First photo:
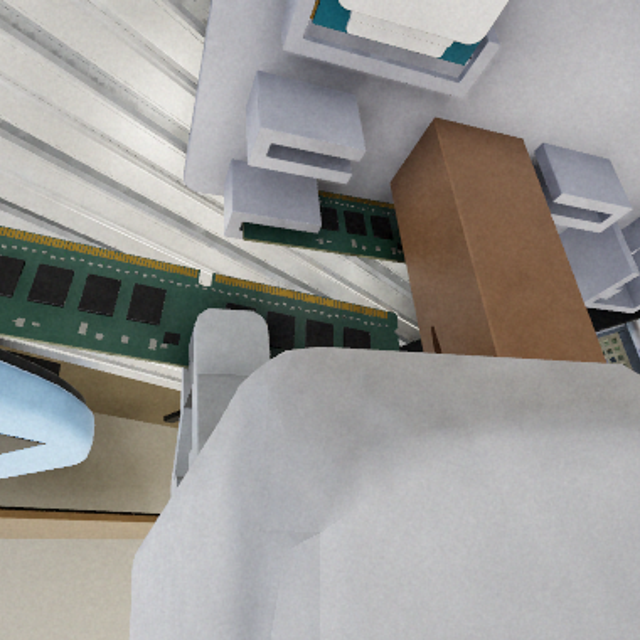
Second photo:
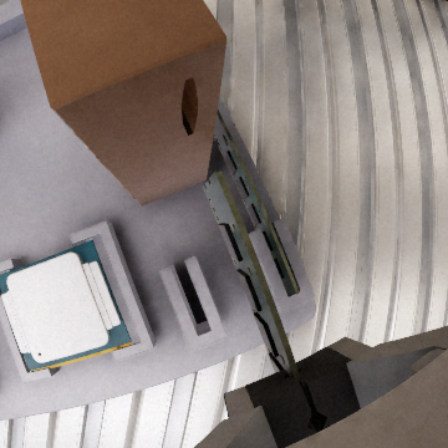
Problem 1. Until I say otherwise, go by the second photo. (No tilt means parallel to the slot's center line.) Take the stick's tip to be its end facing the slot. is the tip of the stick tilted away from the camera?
no
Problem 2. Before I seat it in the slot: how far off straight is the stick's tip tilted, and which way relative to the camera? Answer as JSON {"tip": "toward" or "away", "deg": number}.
{"tip": "toward", "deg": 7}
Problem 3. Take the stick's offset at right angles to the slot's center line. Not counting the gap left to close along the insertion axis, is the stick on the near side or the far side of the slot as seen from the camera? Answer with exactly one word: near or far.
far
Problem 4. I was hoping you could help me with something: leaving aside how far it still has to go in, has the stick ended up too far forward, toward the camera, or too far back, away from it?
back
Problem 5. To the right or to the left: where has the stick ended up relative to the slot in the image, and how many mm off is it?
To the left, 2.4 mm
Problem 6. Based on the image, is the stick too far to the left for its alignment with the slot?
Yes
